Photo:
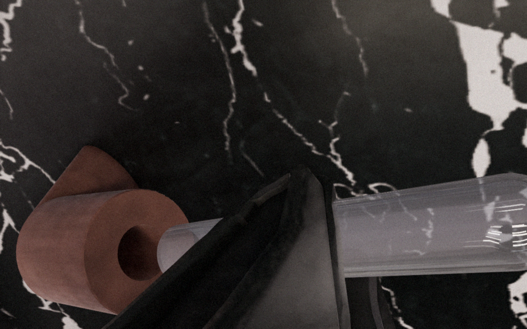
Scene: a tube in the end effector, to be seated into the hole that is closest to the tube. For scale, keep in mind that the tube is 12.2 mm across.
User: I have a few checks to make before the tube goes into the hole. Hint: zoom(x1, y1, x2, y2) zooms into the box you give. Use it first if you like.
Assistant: zoom(30, 159, 200, 329)
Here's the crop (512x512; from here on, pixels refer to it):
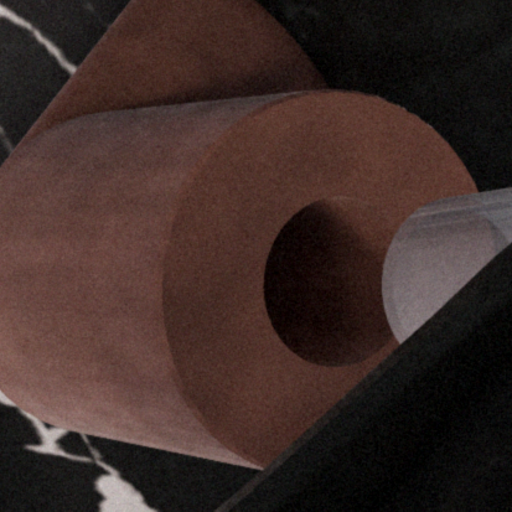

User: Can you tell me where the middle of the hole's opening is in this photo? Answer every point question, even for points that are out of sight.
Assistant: (340, 281)

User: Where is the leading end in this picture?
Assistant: (458, 285)

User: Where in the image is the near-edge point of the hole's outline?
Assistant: (263, 277)

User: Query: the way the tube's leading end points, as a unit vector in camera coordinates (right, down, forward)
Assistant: [-0.66, 0.16, 0.74]

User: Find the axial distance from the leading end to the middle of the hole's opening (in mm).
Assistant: 19 mm

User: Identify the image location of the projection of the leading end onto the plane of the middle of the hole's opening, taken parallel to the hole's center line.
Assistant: (317, 279)

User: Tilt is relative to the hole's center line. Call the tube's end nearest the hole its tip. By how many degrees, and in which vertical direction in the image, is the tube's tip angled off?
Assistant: 5° down

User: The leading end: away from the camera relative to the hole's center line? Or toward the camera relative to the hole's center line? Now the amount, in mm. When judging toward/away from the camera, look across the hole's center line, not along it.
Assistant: Toward, 2 mm

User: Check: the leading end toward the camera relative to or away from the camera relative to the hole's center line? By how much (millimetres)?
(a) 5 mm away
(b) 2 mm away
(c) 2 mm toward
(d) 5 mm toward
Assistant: c
